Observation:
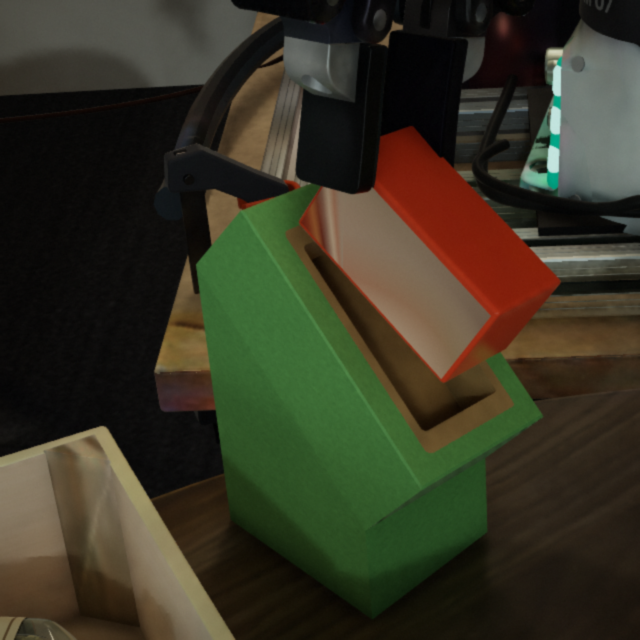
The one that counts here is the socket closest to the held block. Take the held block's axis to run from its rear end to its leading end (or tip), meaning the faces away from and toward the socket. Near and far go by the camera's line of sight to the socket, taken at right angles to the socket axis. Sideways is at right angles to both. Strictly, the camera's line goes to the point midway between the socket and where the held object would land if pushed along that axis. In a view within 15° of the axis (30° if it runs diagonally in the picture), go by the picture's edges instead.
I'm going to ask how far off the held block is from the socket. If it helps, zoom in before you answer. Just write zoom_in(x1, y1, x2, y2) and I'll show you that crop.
zoom_in(140, 80, 530, 470)
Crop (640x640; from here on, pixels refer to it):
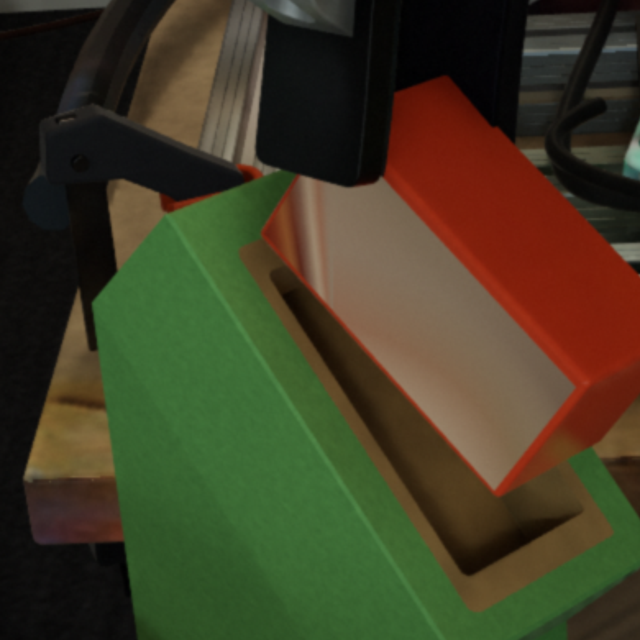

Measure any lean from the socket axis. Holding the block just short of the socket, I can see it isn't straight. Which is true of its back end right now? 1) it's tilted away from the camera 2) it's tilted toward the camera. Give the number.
1

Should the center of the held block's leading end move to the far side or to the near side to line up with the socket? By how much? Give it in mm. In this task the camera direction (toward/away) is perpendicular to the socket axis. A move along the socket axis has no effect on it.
0.6 mm to the far side

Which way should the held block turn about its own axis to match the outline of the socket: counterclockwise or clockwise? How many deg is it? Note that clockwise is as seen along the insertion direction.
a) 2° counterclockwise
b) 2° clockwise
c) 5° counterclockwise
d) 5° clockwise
b

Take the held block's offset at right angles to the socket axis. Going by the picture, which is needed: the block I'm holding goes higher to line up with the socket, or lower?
lower

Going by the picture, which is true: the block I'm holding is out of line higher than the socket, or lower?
higher

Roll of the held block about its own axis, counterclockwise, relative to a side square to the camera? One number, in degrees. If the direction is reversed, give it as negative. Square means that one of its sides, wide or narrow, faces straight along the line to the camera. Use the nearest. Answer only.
-20

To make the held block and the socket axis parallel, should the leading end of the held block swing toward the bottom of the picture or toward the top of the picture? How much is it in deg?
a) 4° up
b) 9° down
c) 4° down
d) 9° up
d

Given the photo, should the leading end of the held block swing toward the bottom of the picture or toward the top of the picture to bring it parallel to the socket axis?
up

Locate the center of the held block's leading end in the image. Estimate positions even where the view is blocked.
(428, 339)

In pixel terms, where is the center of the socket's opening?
(427, 393)

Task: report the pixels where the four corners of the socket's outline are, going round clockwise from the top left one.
(266, 273), (392, 219), (585, 510), (465, 579)

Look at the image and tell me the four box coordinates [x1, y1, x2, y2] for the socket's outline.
[266, 219, 585, 579]

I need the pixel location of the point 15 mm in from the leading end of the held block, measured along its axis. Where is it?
(471, 279)

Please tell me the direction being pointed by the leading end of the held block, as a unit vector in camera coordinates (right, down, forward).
[-0.42, 0.63, 0.66]

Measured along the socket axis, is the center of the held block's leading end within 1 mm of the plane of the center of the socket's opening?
no

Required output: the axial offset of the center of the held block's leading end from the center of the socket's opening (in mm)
9.8

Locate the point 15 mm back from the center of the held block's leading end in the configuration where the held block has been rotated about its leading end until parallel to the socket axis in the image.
(475, 295)

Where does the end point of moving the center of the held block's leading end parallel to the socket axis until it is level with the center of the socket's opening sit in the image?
(399, 366)
